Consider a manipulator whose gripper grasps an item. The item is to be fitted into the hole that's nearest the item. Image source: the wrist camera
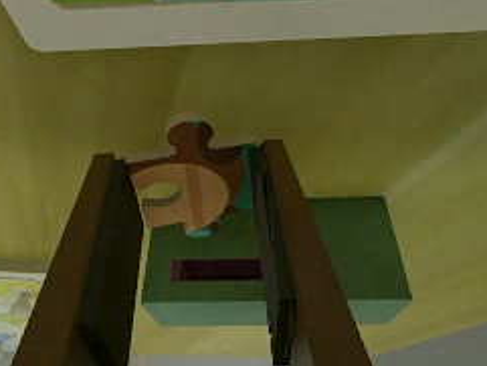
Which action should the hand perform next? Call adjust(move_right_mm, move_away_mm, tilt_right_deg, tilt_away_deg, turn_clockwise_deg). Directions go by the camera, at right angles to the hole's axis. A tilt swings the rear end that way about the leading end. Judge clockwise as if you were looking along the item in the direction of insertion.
adjust(5.6, -6.9, -4, -4, 12)
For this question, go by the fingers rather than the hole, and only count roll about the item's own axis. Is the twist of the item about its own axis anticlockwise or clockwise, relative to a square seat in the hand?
Anticlockwise
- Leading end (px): (203, 232)
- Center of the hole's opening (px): (231, 269)
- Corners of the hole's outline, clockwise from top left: (181, 260), (281, 259), (283, 278), (179, 280)
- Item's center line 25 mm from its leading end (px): (196, 184)
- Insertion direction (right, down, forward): [0.06, 0.66, 0.75]
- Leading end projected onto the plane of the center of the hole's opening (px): (209, 253)
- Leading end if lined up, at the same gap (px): (227, 249)
